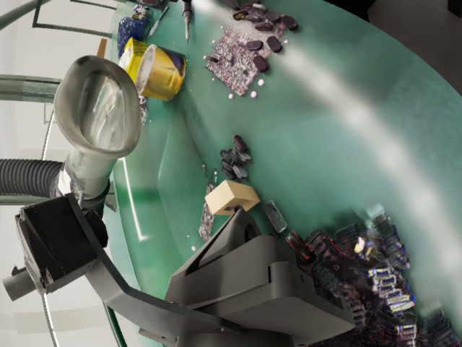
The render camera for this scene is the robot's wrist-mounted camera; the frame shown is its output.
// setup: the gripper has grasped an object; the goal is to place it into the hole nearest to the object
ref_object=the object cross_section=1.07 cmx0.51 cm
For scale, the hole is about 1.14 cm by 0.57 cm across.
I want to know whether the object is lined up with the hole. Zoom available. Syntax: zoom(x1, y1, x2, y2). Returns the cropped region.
zoom(200, 150, 300, 250)
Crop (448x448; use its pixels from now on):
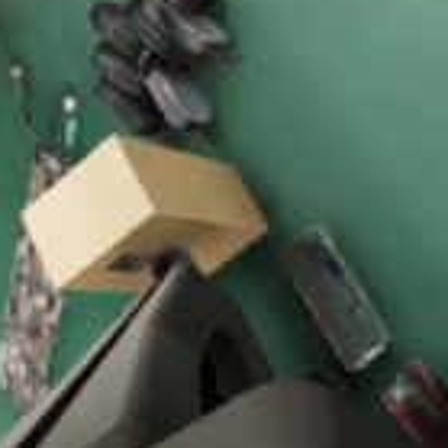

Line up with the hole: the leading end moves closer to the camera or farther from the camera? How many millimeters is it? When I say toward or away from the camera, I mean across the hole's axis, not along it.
Farther, 1 mm

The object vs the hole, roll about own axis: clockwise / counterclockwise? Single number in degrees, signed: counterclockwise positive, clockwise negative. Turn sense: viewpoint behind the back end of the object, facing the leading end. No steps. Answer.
-7

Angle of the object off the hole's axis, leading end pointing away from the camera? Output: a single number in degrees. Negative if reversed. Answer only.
-3

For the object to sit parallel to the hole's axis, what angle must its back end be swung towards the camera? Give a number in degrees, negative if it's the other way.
+3

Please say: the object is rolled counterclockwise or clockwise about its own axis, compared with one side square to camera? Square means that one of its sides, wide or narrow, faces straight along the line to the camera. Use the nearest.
Counterclockwise

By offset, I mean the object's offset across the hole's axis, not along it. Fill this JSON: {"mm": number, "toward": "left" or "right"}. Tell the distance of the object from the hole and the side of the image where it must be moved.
{"mm": 6, "toward": "left"}

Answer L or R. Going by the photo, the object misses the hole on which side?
R

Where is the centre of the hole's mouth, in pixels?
x=132, y=263

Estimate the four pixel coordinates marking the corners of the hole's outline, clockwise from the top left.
x=103, y=270, x=125, y=253, x=160, y=256, x=139, y=272

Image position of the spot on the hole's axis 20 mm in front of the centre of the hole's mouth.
x=180, y=356

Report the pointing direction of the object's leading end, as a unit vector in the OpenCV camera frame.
[-0.44, -0.79, 0.43]

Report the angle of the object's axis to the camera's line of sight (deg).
73°

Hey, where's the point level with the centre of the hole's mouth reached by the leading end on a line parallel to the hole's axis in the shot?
x=162, y=246

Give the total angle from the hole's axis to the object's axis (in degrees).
3°
